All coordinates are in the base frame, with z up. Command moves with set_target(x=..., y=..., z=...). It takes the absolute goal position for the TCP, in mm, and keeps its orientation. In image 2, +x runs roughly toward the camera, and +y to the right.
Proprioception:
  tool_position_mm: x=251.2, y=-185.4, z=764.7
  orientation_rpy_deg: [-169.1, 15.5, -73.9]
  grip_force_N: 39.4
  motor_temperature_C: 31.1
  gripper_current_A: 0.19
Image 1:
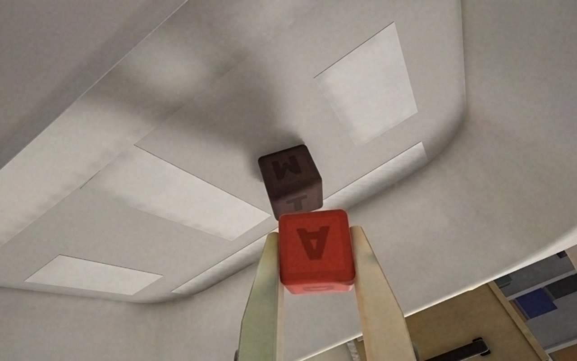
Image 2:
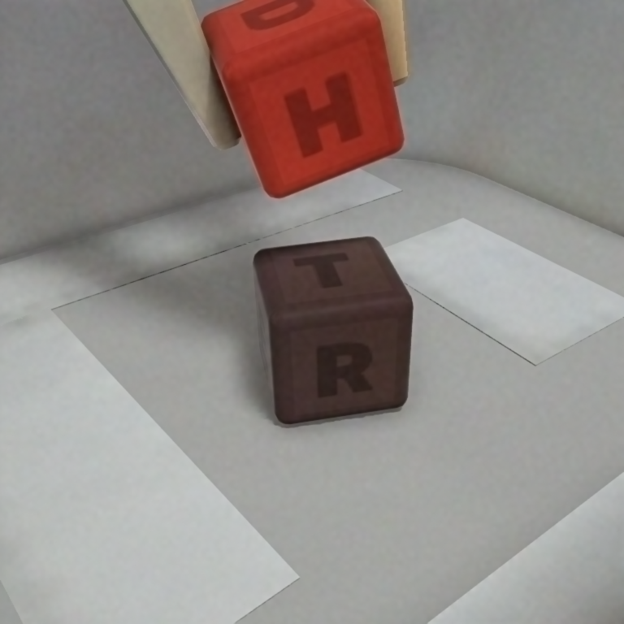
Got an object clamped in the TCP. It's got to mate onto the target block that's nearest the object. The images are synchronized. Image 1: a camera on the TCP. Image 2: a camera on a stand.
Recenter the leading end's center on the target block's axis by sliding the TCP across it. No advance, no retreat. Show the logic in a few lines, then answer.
Now at x=251.2, y=-185.4, z=764.7
Move by x=17.2, y=2.5, z=0.0
x: 251.2 + 17.2 = 268.4
y: -185.4 + 2.5 = -182.9
z: 764.7 + 0.0 = 764.7
Final answer: set_target(x=268.4, y=-182.9, z=764.7)
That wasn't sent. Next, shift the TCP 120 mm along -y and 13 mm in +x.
set_target(x=264.2, y=-305.4, z=764.7)
